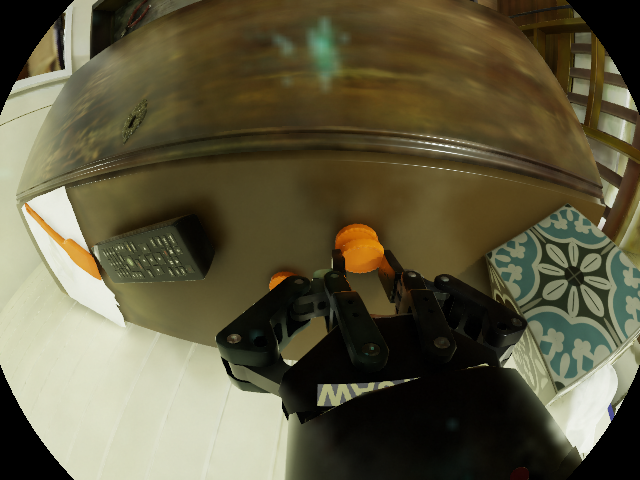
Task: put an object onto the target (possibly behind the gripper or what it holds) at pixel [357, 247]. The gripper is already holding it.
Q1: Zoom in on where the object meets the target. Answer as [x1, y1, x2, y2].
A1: [320, 200, 420, 300]
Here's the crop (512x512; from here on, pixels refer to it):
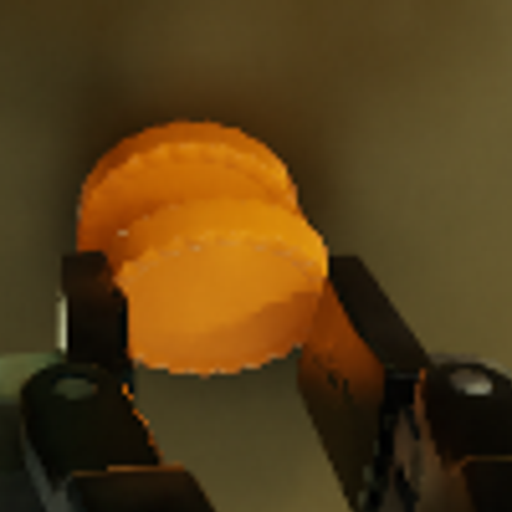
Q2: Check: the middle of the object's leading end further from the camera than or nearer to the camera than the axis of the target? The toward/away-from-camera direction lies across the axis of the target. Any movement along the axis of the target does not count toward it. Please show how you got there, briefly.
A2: Leading end at (212, 272), target at (189, 241)
Gap along the axis ≈ 5.2 mm
Pushed straight on, it lands at (210, 249)
Its miss has a component of 9.8 px further from the camera
Scale that way ≈ 5.69 px/mm
Offset = 9.8 / 5.69 = 1.7 mm
Answer: further
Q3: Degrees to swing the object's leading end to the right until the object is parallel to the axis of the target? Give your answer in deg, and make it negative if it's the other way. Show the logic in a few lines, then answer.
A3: Leading end at (212, 272)
10 mm back along its center line: (218, 330)
If it were straight, that would be at (216, 317)
The difference has a component of 1.8 px to the right
At about 7.48 px/mm, that's 1.8 / 7.48 = 0.2 mm
Its tail end leans asin(0.2 / 10) = 1° that way, so its leading end points to the left
Answer: 1
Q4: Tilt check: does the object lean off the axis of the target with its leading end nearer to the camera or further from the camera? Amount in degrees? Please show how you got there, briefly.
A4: If it were straight, the object would be seen about 37° from end-on
It's seen about 52° from end-on
Its tail end leans 52 - 37 = 15° further from the camera, so its leading end points nearer to the camera
Answer: 15° nearer
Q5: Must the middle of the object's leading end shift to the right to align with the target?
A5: no
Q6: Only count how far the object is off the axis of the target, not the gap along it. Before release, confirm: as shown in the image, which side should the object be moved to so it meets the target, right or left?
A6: Left
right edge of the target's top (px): (302, 231)
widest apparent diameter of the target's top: 224 px
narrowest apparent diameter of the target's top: 182 px
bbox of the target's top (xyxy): [79, 144, 302, 328]
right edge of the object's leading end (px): (325, 260)
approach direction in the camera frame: [0.09, -0.56, 0.82]
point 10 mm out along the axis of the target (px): (192, 285)
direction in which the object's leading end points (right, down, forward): [0.02, -0.75, 0.66]
